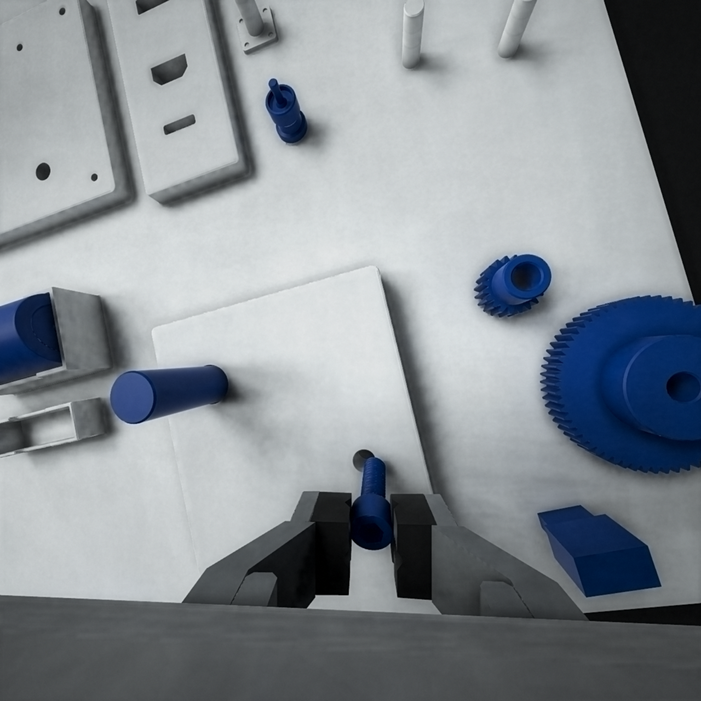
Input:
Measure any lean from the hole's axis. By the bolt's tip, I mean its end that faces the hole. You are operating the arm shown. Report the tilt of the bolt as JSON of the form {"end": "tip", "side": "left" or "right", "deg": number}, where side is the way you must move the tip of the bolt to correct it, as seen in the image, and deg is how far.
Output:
{"end": "tip", "side": "right", "deg": 4}
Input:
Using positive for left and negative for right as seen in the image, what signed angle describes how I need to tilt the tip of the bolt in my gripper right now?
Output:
-4°
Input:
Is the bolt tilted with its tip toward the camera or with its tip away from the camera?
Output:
It's tilted 15° with its tip toward the camera.
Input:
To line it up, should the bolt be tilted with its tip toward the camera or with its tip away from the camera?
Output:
Tilt it 15° with its tip away from the camera.
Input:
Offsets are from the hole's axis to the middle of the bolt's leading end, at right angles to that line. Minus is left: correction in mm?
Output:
-4.2 mm
